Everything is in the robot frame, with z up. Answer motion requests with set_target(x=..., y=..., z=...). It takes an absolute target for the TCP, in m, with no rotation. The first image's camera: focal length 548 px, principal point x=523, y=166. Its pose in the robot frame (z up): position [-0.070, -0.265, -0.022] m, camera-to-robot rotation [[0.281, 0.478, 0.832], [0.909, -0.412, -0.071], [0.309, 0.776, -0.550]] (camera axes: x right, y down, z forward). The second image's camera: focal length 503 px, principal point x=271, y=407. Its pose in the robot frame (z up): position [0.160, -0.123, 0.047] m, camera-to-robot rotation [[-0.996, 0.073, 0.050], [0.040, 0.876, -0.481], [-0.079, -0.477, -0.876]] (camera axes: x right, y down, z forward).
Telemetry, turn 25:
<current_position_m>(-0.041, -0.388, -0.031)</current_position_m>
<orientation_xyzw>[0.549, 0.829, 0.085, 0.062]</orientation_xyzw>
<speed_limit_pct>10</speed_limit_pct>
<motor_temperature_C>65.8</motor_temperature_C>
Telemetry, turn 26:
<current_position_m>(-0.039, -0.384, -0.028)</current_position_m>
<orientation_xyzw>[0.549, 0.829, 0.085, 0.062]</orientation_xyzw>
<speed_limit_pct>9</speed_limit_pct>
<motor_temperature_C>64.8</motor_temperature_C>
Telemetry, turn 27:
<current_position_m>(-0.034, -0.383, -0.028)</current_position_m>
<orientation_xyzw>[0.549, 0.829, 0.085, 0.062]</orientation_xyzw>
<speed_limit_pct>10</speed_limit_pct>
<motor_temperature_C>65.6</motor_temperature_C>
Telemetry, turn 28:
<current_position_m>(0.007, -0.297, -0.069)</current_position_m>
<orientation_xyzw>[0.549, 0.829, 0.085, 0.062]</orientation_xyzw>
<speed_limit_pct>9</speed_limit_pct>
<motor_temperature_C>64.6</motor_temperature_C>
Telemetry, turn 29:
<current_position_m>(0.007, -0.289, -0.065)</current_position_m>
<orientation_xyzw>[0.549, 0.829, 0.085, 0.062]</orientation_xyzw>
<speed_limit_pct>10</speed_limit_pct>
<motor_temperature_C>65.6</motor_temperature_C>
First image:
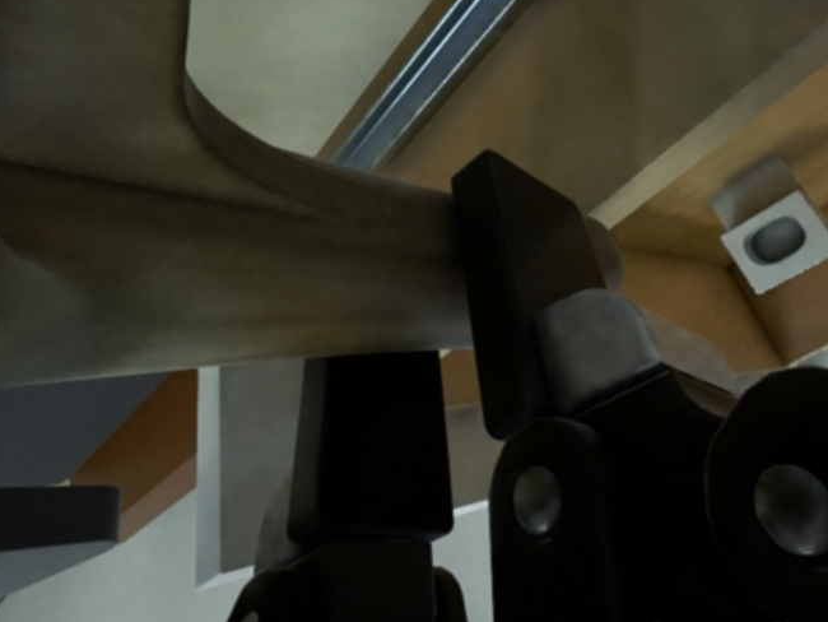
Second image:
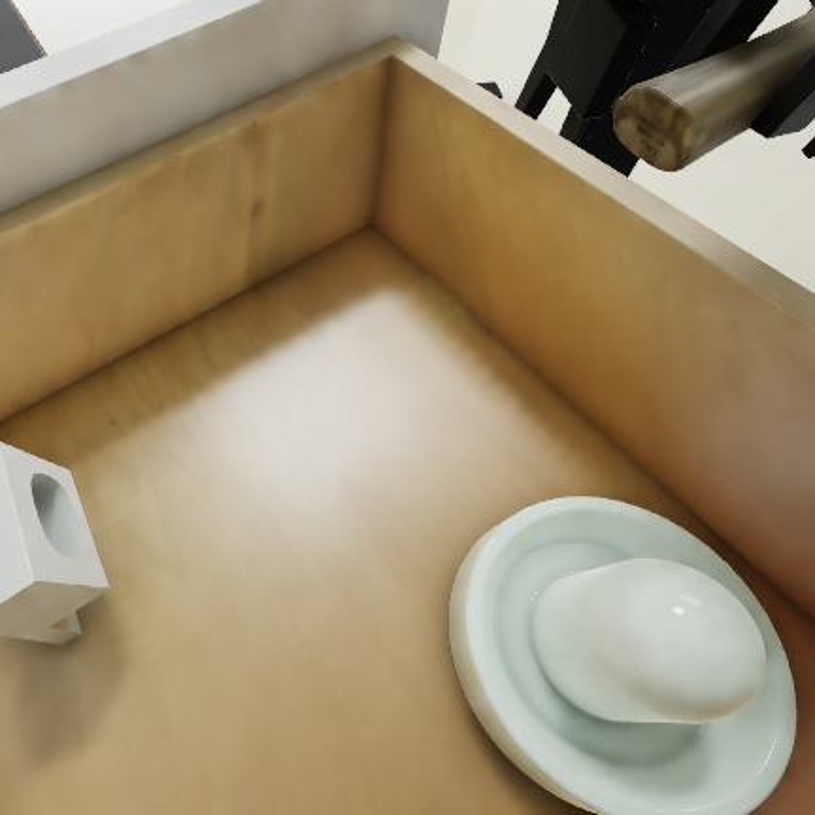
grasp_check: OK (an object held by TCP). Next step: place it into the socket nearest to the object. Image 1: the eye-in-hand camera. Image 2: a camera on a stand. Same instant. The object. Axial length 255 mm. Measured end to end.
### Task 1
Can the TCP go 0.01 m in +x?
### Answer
set_target(x=0.017, y=-0.289, z=-0.065)
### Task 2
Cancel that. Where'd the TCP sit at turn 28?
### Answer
(0.007, -0.297, -0.069)
